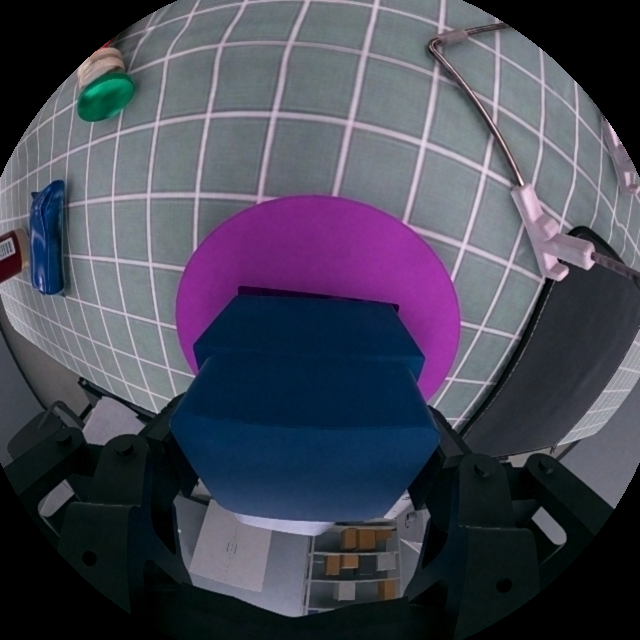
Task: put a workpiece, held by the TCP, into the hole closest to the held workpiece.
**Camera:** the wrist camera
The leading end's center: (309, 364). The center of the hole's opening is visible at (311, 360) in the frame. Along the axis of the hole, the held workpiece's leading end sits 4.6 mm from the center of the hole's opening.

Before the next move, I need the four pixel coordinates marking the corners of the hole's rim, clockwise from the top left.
(237, 285), (400, 304), (366, 412), (248, 397)
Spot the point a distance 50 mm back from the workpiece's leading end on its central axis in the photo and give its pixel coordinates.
(303, 463)
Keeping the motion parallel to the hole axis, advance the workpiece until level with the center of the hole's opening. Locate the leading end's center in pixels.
(310, 358)
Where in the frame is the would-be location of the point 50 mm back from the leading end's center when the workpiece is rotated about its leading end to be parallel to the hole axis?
(292, 467)
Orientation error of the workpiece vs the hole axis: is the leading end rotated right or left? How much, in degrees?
left, 3°
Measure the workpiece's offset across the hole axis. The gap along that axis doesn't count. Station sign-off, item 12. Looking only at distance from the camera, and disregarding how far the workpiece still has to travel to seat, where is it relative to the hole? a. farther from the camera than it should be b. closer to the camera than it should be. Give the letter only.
b
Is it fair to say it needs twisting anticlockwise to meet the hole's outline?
No
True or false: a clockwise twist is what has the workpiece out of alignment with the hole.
False
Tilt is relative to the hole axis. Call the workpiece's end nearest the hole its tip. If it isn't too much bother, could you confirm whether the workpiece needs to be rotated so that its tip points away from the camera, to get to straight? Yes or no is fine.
No
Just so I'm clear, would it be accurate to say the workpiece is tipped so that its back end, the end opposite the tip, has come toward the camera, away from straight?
Yes
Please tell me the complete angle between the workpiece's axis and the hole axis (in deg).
5°
